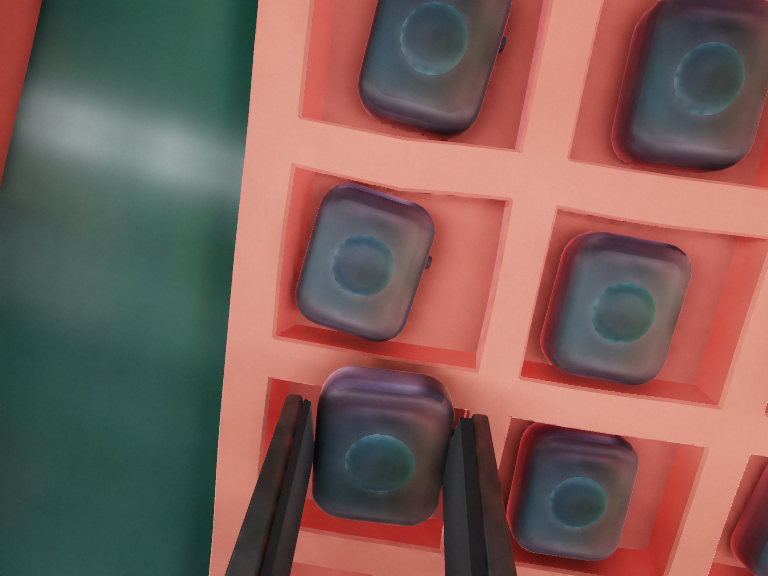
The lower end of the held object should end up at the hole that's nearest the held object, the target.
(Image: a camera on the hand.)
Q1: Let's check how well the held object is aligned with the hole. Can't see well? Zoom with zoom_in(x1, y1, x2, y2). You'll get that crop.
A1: zoom_in(110, 106, 580, 576)
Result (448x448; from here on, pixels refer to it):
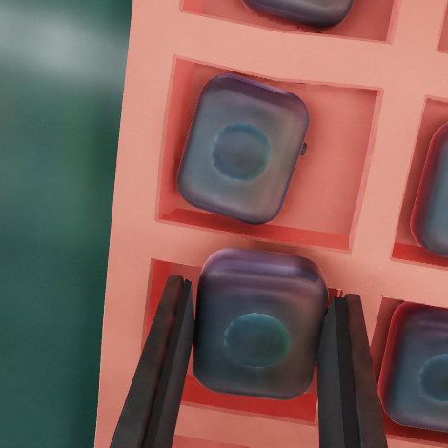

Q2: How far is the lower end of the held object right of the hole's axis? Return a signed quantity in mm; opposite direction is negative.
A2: 6

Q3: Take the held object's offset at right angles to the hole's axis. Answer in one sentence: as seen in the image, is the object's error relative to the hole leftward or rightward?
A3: Its error is rightward.

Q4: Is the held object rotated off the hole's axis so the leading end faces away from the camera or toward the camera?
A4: toward

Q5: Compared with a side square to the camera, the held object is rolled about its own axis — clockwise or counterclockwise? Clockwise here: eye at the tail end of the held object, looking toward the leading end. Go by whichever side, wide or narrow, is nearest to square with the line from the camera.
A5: clockwise

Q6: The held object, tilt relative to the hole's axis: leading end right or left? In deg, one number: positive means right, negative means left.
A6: -1

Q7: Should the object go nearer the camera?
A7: No

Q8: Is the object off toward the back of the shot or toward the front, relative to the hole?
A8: Toward the front

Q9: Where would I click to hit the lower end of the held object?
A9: (258, 314)

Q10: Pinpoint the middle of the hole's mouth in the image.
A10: (237, 344)

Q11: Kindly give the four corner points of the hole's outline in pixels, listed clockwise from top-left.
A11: (153, 259), (343, 290), (315, 425), (137, 395)

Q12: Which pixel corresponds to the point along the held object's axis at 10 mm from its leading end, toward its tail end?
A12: (257, 336)

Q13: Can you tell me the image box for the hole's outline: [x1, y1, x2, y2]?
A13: [137, 259, 343, 425]

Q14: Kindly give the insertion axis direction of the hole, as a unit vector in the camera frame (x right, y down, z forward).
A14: [0.04, -0.16, 0.99]

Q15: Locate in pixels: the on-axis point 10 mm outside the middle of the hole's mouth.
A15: (234, 362)

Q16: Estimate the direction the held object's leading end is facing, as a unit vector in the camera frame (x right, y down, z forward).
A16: [0.04, -0.29, 0.95]

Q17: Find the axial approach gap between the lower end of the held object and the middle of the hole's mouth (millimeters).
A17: 11 mm

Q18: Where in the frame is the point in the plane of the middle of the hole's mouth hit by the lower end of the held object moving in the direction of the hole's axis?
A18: (260, 298)
